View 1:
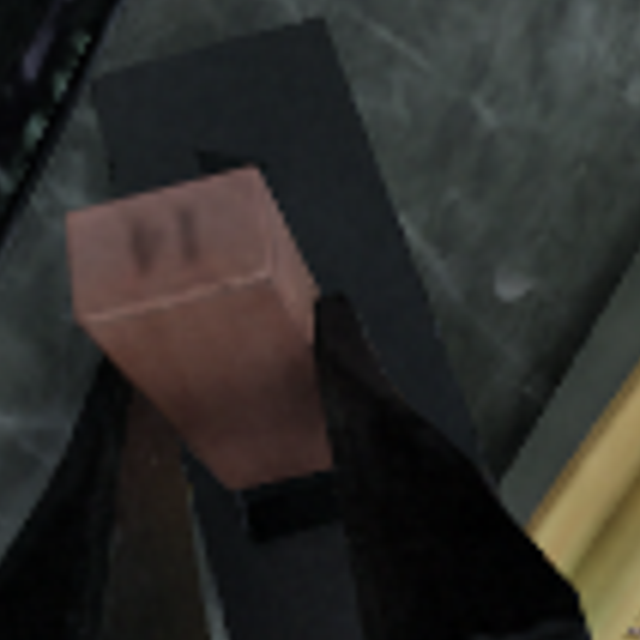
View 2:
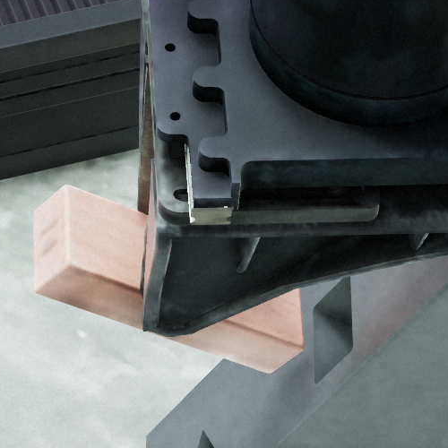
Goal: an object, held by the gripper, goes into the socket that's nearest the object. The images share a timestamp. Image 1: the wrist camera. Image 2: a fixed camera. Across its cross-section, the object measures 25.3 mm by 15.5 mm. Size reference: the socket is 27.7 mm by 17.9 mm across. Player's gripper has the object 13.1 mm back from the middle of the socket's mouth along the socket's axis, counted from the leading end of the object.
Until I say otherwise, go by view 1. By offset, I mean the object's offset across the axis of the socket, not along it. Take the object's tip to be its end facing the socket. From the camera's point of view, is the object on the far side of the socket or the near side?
The far side
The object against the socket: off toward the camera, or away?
away
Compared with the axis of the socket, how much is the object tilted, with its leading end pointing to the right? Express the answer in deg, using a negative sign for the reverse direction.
8
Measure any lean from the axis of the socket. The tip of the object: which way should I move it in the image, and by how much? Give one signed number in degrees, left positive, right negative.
8°
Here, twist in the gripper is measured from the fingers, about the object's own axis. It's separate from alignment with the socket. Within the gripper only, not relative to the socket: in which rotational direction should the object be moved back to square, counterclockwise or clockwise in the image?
Counterclockwise
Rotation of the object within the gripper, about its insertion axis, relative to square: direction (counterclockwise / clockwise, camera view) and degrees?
clockwise, 2°
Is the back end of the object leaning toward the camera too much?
Yes
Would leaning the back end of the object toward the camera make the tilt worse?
Yes
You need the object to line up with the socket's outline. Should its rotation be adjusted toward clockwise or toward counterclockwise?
It should be adjusted toward counterclockwise.
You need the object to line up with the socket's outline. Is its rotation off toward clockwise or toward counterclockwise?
It's off toward clockwise.
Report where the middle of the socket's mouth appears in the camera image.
(316, 477)
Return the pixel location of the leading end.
(294, 432)
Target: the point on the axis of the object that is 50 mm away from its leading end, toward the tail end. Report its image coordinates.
(218, 320)
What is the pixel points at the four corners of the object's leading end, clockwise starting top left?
(213, 406), (360, 372), (378, 459), (227, 493)
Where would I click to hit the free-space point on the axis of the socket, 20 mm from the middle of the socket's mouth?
(307, 430)
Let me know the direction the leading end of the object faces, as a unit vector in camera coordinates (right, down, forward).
[0.22, 0.54, 0.81]
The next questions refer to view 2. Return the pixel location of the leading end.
(285, 322)
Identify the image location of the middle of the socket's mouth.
(332, 328)
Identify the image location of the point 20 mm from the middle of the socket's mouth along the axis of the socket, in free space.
(270, 301)
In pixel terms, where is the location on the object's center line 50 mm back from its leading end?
(131, 267)
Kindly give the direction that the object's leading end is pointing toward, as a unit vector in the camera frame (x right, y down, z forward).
[0.81, 0.31, 0.50]
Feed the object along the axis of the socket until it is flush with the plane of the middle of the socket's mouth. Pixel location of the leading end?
(325, 339)
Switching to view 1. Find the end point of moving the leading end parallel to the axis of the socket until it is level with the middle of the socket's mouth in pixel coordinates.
(300, 463)
